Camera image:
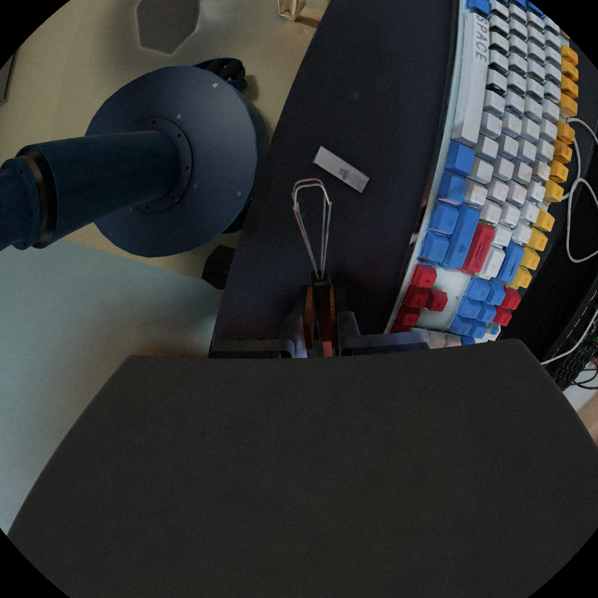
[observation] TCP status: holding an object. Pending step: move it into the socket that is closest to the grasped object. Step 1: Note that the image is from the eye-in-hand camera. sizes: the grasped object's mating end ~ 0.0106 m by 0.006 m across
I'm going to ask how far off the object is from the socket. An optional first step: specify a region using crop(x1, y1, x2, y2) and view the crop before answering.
crop(290, 300, 390, 400)
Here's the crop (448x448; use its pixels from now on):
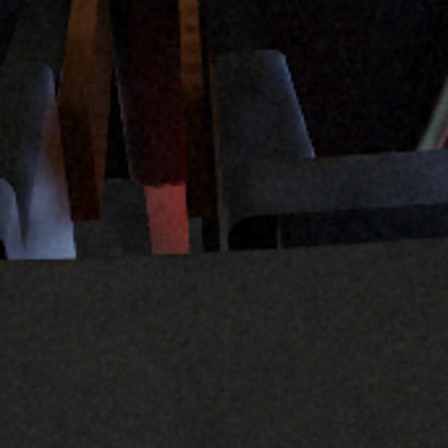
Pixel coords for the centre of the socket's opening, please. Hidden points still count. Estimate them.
(148, 263)
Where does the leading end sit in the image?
(169, 247)
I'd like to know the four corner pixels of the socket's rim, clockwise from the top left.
(122, 228), (173, 231), (175, 298), (123, 295)
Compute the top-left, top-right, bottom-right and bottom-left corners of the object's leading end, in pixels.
(148, 224), (182, 219), (190, 271), (155, 276)
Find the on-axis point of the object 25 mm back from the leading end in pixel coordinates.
(161, 164)
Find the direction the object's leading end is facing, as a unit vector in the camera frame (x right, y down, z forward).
[0.14, 0.68, 0.72]
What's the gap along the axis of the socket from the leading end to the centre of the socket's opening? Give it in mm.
2 mm
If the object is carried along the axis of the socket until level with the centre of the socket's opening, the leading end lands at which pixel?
(167, 255)
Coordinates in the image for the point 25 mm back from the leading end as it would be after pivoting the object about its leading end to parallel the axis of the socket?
(195, 162)
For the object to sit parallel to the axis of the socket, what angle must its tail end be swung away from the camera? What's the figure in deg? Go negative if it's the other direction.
4
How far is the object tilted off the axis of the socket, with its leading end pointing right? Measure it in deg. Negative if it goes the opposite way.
12
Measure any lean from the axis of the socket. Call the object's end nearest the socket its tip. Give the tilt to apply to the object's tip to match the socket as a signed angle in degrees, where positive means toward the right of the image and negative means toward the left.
-12°
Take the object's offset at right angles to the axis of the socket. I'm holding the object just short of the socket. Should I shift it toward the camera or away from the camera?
I should shift it toward the camera.
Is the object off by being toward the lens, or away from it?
Away from the lens, 3 mm.
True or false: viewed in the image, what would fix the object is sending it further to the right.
False
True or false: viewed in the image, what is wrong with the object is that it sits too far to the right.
True
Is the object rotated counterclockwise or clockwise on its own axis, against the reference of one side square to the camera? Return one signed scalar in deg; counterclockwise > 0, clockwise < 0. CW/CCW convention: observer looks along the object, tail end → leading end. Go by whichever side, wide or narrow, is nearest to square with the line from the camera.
2
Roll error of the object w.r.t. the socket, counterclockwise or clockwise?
counterclockwise
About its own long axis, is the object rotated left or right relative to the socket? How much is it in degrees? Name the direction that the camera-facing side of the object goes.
5° right
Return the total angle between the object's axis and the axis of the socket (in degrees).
12
